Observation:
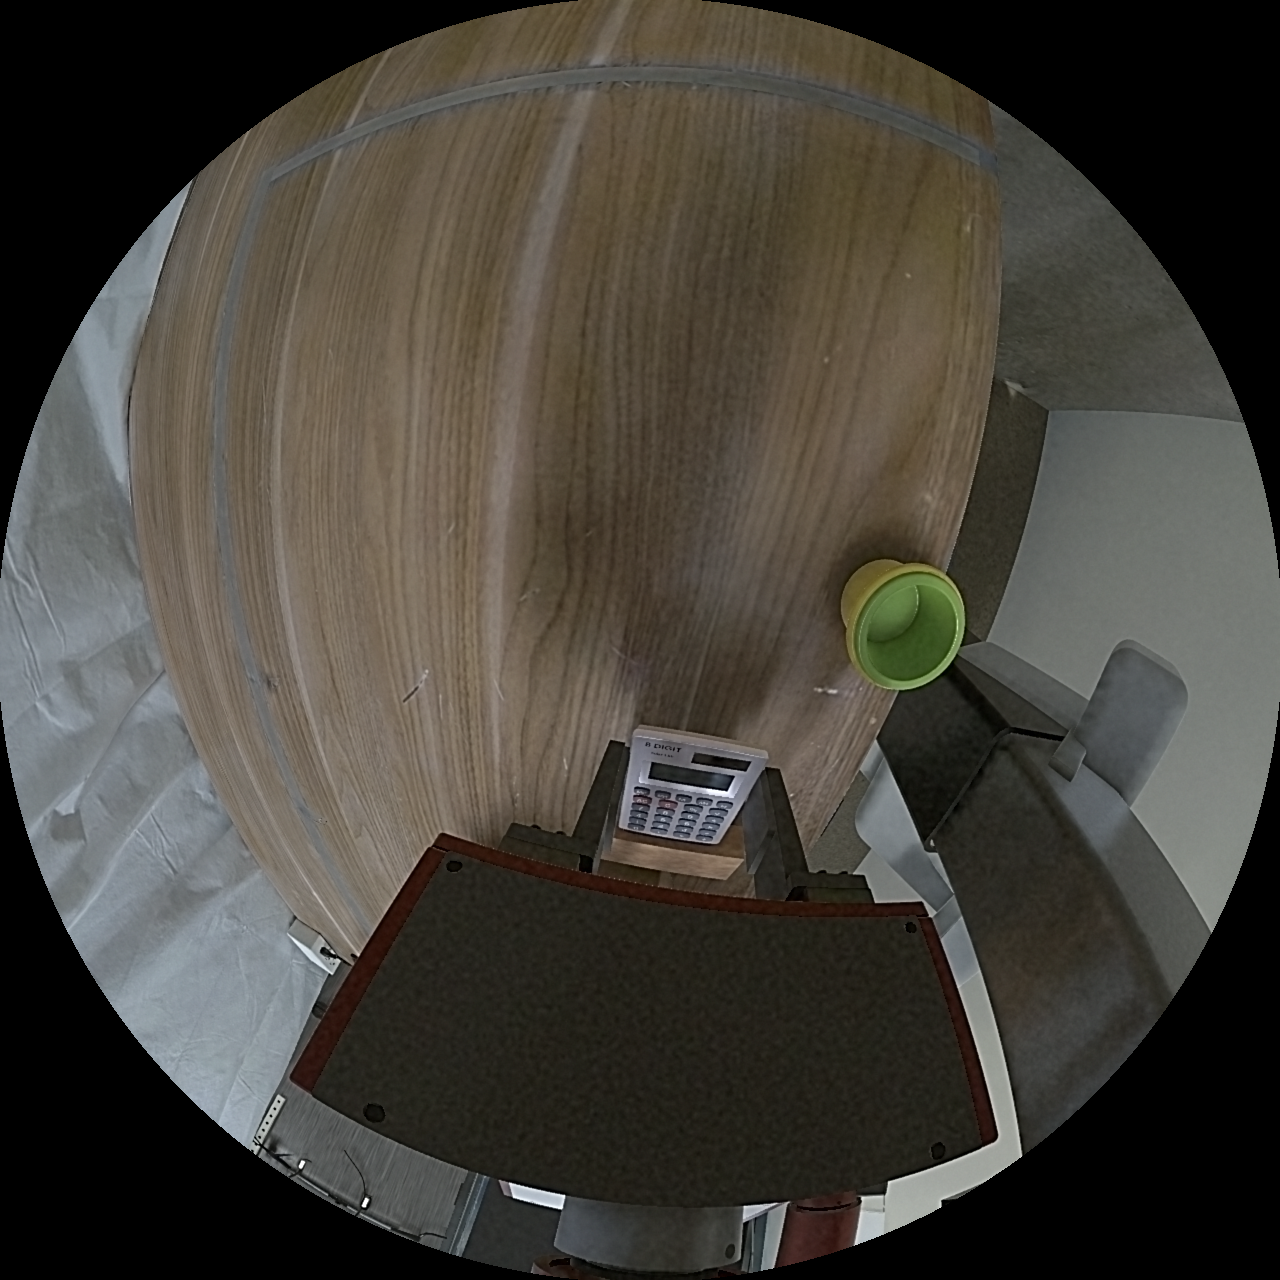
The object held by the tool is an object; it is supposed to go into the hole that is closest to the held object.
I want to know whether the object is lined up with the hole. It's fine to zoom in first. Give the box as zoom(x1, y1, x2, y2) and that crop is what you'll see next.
zoom(590, 690, 790, 890)
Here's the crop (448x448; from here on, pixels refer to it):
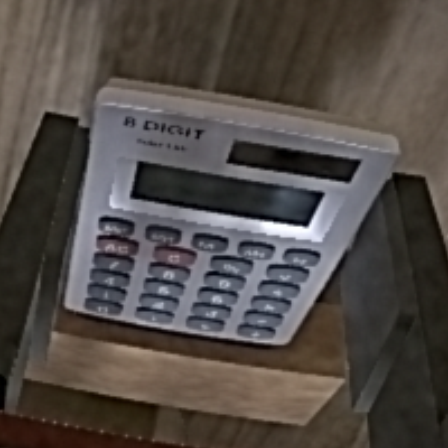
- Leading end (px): [176, 320]
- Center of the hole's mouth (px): [177, 317]
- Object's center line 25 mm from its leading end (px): [194, 274]
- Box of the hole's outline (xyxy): [65, 281, 287, 348]
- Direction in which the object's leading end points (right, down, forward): [-0.10, 0.75, 0.65]
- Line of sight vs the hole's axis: 22.4°
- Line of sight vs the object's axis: 26.2°
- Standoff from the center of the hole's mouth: 8.2 mm
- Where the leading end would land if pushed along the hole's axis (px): [172, 331]
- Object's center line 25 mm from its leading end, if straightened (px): [190, 280]

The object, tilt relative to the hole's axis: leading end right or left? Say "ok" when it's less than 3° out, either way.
ok

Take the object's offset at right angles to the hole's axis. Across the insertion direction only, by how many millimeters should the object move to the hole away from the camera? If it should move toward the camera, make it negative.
+4.2 mm

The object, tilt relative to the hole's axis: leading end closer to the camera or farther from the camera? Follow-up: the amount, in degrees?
4.0° closer

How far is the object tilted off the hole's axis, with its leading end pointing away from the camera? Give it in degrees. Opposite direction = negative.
-4.0
